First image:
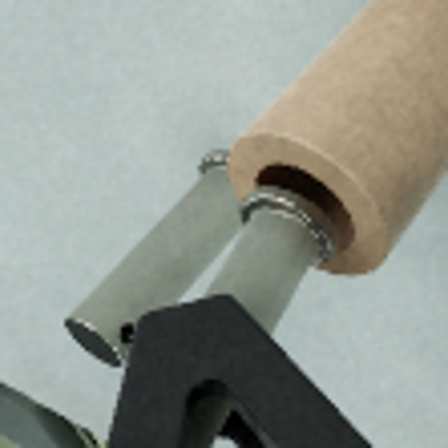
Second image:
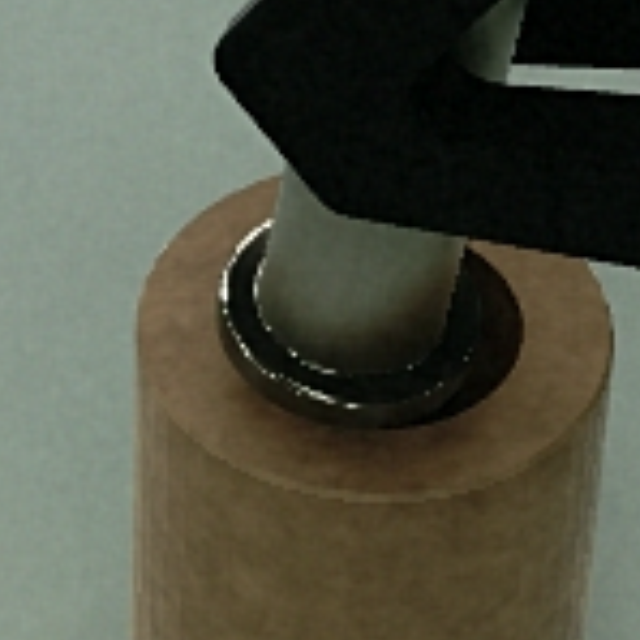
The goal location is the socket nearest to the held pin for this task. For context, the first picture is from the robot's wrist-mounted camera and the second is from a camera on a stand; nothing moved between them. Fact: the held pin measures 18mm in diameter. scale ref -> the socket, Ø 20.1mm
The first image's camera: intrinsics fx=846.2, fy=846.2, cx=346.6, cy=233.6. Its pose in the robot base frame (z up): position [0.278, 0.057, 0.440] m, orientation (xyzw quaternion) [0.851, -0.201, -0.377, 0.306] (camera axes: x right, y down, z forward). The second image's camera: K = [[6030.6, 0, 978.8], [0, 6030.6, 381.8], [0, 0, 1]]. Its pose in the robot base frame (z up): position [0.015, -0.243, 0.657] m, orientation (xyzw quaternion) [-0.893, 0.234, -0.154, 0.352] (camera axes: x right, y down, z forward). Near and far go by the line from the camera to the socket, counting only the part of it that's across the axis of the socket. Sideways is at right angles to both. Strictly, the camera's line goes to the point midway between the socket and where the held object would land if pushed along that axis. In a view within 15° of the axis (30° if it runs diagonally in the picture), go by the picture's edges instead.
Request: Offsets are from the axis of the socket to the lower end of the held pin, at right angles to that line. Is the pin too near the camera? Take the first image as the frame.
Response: No
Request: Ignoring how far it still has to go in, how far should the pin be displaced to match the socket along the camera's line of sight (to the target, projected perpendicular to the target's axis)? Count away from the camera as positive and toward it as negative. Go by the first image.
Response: -3.0 mm
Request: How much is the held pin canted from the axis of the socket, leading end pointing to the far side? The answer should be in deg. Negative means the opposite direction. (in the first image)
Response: 0
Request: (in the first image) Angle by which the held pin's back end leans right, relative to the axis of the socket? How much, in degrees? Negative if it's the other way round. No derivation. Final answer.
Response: 8
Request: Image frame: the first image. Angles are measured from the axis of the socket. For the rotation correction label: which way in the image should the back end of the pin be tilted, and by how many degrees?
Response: Left, 8°
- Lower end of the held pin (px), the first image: (292, 220)
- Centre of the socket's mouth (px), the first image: (304, 209)
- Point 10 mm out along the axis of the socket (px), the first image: (271, 249)
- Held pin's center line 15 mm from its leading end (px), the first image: (252, 289)
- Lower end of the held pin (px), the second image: (345, 329)
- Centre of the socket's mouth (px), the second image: (376, 323)
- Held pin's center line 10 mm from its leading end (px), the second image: (368, 235)
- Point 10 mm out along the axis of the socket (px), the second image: (382, 218)
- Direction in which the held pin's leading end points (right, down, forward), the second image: [-0.23, 0.62, 0.75]
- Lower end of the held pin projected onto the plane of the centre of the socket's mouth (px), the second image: (345, 344)
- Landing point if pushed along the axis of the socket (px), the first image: (297, 215)
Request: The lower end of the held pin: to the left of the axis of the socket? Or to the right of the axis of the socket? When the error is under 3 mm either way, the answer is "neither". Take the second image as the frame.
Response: neither
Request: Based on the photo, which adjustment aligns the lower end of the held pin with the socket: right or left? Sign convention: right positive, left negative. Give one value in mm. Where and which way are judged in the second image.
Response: 2.1
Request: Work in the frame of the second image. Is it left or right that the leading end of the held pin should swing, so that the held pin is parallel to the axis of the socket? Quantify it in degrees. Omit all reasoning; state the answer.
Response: Right, 7°
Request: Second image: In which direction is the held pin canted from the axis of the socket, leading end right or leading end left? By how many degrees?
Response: Left, 7°
